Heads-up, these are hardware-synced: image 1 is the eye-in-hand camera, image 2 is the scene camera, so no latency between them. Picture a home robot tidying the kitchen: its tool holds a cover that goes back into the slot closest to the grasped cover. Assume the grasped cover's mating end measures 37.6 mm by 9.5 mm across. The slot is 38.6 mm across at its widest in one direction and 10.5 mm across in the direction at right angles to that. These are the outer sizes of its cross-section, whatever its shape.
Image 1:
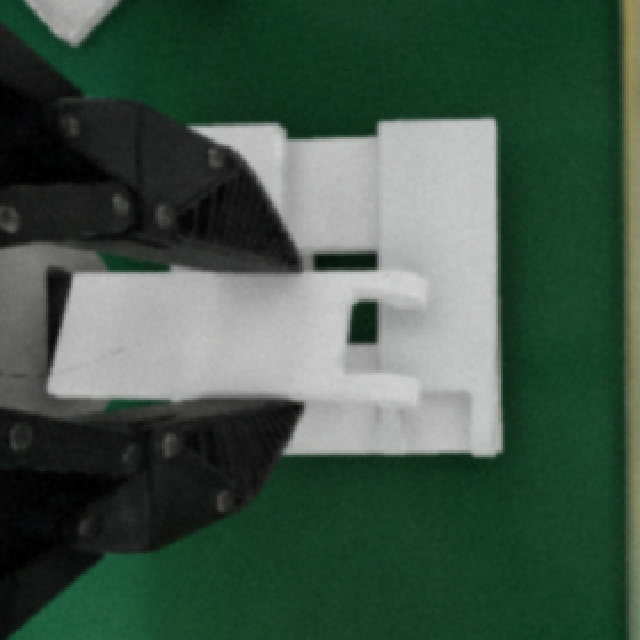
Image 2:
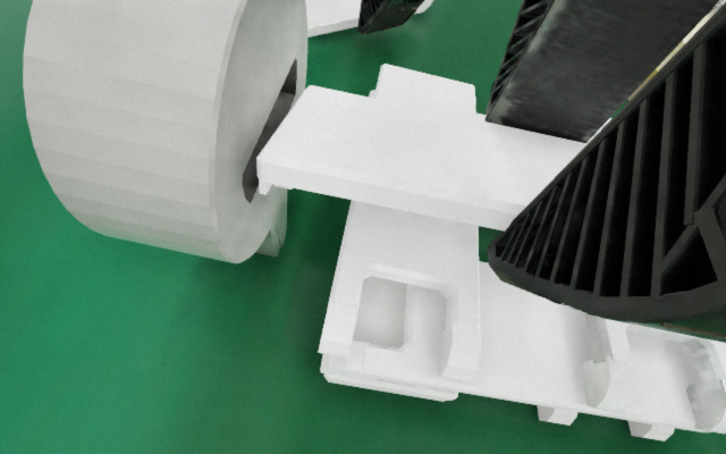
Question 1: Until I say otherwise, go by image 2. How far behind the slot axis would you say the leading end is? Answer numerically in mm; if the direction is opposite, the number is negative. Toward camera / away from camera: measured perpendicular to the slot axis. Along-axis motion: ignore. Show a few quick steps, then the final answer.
Image 2: leading end at x=285, y=131, slot at x=274, y=126
Image 1: leading end at x=69, y=335, slot at x=60, y=332
Let g be the gap along the axis, d the offset away from image 2's camera, and s the offset downward in image 2
s ≈ 0.5 mm
In image 2 it looks 2.4 mm out along the axis: 0.97 g + 0.24 d = 2.4
In image 1 it looks 0.9 mm across the axis (down is positive): -0.67 d + 0.74 s = 0.9
Solving: g = 2.7 mm, d = -0.8 mm
Answer: -0.8
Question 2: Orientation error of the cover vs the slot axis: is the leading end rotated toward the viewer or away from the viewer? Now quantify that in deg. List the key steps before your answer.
If it were straight, the cover would be seen about 78° from end-on
It's seen about 76° from end-on
Its back end leans 78 - 76 = 2° toward the viewer, so its leading end points away from the viewer
Answer: away, 2 degrees
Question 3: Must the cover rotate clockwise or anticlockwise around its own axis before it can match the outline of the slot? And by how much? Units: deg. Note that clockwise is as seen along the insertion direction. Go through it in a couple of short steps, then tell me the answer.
Across its leading end, its midline runs from x=284, y=150 to x=285, y=111
Matched to the slot, that would run from x=286, y=147 to x=283, y=114
So it's rolled about 18° clockwise
Answer: anticlockwise, 18 degrees
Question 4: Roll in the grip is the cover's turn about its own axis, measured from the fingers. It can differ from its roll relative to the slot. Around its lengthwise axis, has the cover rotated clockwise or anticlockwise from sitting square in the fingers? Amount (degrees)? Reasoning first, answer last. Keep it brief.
Across its leading end, its midline runs from x=284, y=150 to x=285, y=111
Square in the fingers, that would run from x=286, y=146 to x=283, y=115
So it's rolled about 20° clockwise
Answer: clockwise, 20 degrees
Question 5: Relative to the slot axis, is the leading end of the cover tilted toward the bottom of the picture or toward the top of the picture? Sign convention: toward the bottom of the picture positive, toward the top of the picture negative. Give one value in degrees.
1
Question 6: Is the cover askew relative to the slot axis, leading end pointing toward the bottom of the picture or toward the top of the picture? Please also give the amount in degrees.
down, 1 degree
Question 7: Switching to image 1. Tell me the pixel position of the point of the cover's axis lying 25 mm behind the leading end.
x=146, y=336
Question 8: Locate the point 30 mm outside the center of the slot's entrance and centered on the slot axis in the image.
x=156, y=333
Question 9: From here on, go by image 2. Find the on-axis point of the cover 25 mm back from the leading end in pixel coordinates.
x=396, y=154
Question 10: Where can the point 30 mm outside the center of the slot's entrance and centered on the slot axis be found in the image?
x=405, y=157
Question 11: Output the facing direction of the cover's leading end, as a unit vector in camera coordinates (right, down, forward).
[-0.98, -0.20, -0.02]
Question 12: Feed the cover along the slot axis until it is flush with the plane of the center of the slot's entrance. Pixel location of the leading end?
x=272, y=128
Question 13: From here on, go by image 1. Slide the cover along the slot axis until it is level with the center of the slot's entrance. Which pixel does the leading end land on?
x=60, y=335
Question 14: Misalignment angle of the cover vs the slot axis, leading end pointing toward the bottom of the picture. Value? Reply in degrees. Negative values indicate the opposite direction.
0
